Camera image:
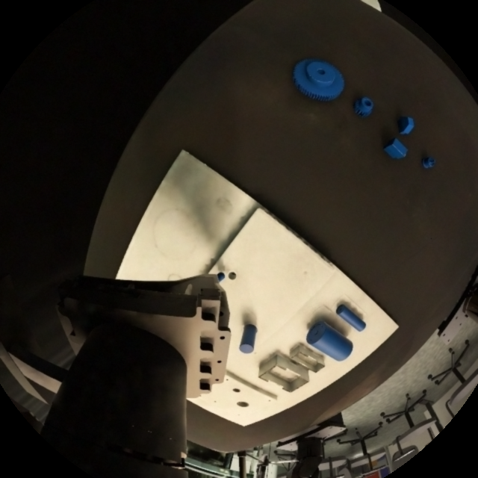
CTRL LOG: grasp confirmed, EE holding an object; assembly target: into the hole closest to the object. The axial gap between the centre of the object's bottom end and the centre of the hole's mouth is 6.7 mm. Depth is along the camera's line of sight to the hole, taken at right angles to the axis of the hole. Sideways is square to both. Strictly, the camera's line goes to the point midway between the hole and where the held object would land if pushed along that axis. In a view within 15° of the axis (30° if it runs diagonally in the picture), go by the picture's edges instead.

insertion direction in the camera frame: [0.16, -0.19, 0.97]
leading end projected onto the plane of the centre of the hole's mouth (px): (223, 273)

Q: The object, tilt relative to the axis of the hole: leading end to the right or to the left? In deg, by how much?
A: Unclear from this view: probably between 15° left and 16° right. I'd look again from closer, or from another side.

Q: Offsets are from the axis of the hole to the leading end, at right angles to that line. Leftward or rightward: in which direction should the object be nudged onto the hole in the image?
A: Rightward

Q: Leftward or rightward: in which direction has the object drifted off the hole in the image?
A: Leftward
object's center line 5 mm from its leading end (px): (219, 277)
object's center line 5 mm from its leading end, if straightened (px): (220, 277)
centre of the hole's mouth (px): (232, 275)
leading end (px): (221, 275)
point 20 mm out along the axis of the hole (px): (228, 283)
